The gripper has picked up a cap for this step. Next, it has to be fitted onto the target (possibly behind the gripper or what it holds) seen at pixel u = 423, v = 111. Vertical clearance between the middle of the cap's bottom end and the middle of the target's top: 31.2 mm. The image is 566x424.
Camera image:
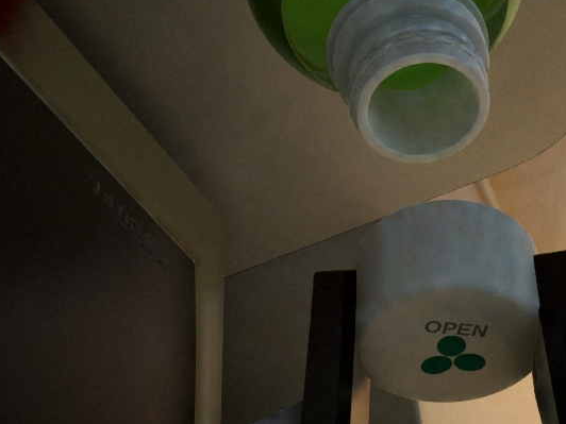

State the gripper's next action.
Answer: Tilt the cap's tail end 6.8 degrees right, pivoting on its leading end. Shift the cap 2.6 mm right and 7.4 mm toward the camera. Then slide it straight on.
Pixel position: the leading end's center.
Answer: [445, 262]
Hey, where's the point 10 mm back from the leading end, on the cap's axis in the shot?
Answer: [448, 310]
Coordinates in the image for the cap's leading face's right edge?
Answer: [536, 248]
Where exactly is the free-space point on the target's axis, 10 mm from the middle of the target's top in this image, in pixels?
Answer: [432, 144]
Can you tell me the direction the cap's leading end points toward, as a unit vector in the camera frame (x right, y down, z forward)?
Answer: [-0.06, -0.67, 0.74]
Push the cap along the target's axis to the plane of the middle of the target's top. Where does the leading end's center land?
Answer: [417, 145]
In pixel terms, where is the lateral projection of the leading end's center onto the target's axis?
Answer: [452, 227]
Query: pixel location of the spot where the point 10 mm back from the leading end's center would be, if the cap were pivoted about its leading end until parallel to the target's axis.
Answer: [455, 308]
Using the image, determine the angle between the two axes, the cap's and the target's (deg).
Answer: 6.8
